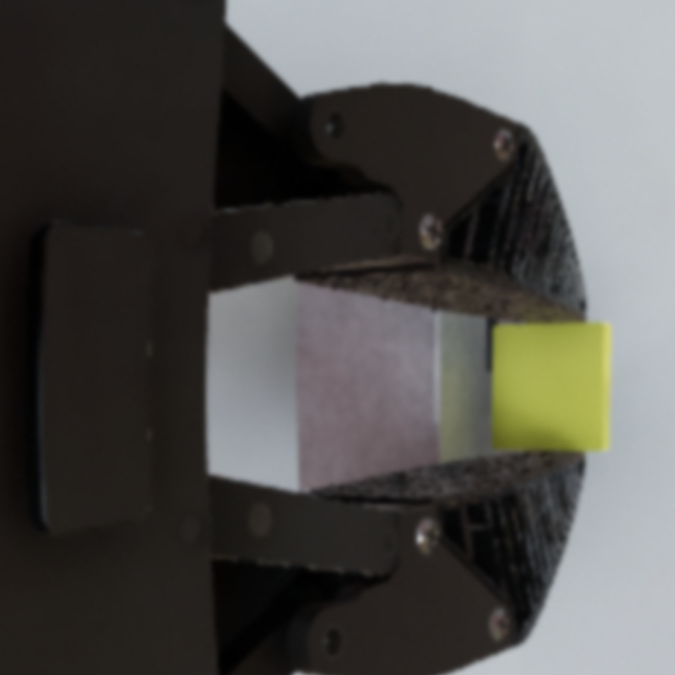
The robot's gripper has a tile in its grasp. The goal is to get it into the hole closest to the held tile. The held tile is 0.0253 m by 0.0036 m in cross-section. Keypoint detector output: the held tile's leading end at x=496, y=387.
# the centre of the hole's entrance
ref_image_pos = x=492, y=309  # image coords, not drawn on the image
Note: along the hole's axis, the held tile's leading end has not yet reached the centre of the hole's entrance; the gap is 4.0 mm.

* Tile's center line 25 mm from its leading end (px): x=605, y=386
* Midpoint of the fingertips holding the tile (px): x=565, y=387
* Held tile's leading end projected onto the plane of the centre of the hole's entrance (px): x=480, y=388
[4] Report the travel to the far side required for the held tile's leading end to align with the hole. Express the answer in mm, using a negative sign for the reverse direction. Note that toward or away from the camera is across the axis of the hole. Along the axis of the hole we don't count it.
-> 6
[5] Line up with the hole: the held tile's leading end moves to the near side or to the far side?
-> Far side
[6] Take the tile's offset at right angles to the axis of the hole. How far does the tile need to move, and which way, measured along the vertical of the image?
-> 16 mm toward the top
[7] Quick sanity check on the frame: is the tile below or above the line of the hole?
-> Below
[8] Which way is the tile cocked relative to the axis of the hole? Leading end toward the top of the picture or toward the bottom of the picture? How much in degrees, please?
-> Up, 1.0 degrees
